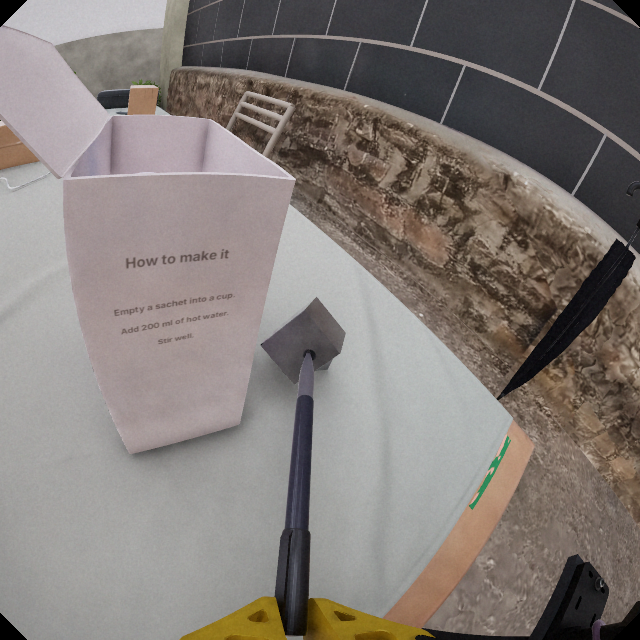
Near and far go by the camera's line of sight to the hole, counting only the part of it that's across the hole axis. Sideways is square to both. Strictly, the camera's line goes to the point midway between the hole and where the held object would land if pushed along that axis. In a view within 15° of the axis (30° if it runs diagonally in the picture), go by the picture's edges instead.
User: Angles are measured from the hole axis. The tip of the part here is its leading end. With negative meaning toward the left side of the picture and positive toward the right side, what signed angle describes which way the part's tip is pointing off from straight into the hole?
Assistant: -14.5°
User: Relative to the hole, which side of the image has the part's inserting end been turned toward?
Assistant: Left
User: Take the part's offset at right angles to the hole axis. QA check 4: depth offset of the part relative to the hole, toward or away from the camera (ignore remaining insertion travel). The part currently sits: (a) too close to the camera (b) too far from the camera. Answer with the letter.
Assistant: a
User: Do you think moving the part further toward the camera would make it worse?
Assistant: Yes
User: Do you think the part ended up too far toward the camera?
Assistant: Yes
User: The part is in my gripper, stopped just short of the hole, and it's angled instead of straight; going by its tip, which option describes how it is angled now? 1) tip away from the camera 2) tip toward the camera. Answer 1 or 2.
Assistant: 2
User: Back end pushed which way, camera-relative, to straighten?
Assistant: Toward the camera.
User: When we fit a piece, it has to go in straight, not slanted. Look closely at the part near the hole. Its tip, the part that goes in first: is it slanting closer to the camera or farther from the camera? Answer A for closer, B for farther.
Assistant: A
